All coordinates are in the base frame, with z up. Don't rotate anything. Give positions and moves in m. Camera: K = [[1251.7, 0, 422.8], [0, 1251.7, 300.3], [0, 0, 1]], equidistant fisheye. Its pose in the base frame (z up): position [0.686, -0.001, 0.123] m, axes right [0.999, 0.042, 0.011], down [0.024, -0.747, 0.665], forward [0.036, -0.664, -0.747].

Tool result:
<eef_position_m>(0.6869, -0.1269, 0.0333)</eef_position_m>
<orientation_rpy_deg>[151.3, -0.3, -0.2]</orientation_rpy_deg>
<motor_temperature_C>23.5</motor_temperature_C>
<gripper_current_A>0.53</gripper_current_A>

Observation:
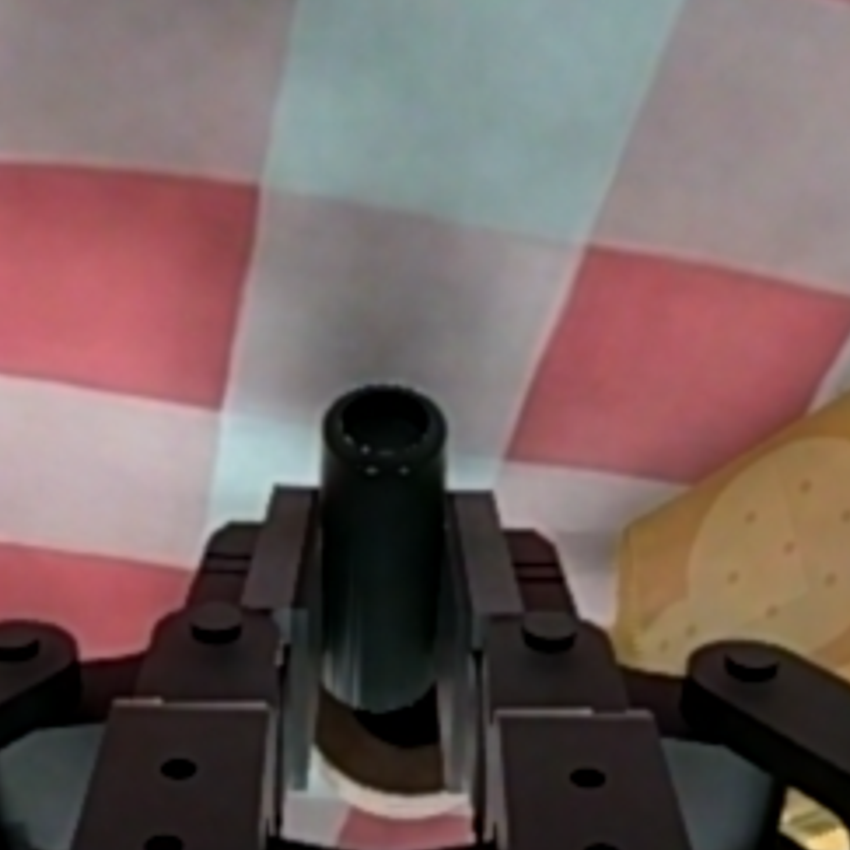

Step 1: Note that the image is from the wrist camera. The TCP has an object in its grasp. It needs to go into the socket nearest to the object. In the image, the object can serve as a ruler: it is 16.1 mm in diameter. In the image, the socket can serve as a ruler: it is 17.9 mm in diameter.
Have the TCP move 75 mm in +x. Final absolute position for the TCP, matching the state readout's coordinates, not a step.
(0.7619, -0.1269, 0.0333)
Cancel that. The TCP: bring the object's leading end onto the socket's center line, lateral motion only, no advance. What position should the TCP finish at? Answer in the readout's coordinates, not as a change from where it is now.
(0.6916, -0.1267, 0.0326)
